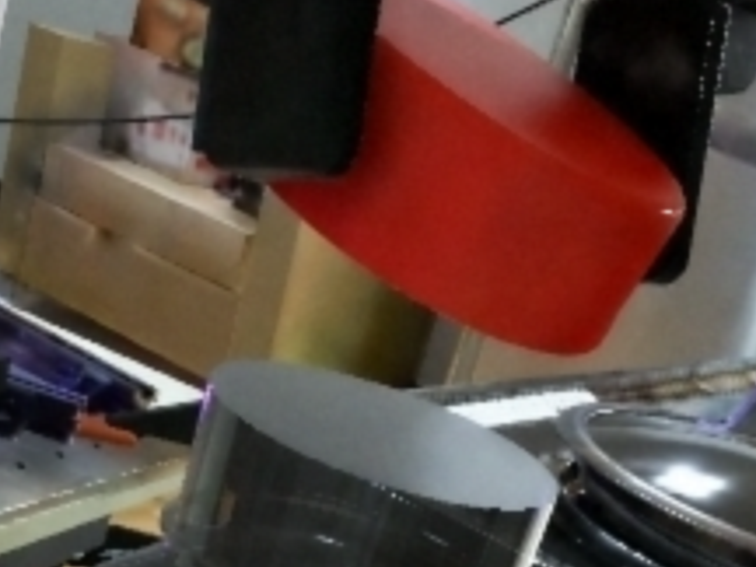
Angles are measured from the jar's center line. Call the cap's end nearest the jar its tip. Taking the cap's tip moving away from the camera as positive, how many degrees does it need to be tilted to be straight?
-9°

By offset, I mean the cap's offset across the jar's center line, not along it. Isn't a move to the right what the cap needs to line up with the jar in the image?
Yes

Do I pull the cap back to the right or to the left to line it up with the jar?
right

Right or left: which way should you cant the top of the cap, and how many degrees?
Left, 13 degrees
